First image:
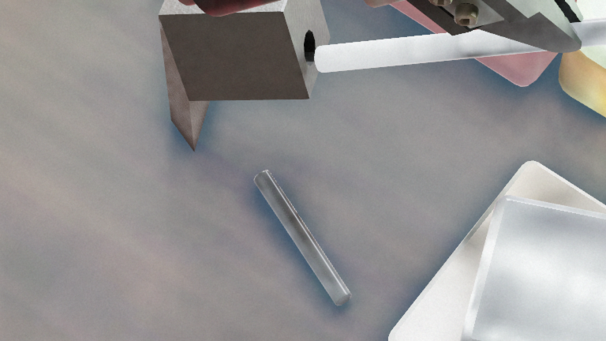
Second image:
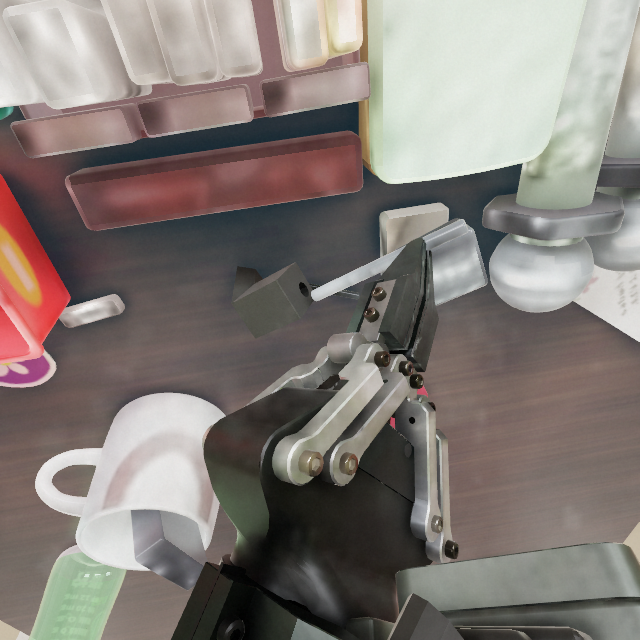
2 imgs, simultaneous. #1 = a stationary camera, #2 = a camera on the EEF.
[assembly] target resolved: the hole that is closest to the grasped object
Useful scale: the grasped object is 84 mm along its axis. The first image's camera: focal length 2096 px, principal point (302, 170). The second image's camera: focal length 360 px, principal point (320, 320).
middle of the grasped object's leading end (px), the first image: (317, 59)
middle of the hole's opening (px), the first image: (309, 47)
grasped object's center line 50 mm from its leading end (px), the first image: (514, 39)
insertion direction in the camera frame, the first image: [-0.95, 0.00, 0.33]
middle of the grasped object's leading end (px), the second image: (314, 296)
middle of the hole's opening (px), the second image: (304, 289)
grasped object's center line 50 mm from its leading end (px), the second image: (394, 258)
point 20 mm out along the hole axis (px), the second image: (333, 275)
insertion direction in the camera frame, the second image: [-0.81, 0.34, 0.47]
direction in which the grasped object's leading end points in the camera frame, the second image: [-0.78, 0.32, 0.54]
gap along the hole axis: 4 mm
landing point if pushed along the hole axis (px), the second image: (308, 298)
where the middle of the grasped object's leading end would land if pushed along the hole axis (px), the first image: (303, 59)
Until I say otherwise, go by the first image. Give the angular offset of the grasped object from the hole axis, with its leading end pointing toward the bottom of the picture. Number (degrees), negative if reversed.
+4
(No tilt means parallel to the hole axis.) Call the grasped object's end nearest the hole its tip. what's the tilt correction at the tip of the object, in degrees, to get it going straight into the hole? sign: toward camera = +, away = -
+2°
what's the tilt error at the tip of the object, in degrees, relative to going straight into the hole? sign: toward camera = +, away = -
-2°
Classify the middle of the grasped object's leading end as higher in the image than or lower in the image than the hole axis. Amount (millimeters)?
lower, 3 mm
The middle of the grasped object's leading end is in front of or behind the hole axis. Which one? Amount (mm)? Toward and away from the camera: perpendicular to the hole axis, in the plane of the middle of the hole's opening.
in front, 5 mm
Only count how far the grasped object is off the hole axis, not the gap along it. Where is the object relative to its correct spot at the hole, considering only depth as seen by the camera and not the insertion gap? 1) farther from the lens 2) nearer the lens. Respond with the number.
2
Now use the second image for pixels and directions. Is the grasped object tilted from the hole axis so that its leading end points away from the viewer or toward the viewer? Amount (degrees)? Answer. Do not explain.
away, 5 degrees
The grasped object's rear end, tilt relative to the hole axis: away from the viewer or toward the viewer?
toward
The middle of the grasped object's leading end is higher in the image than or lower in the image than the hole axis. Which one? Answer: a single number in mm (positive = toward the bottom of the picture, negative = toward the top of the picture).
+6
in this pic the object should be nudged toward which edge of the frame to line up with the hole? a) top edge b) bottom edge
a
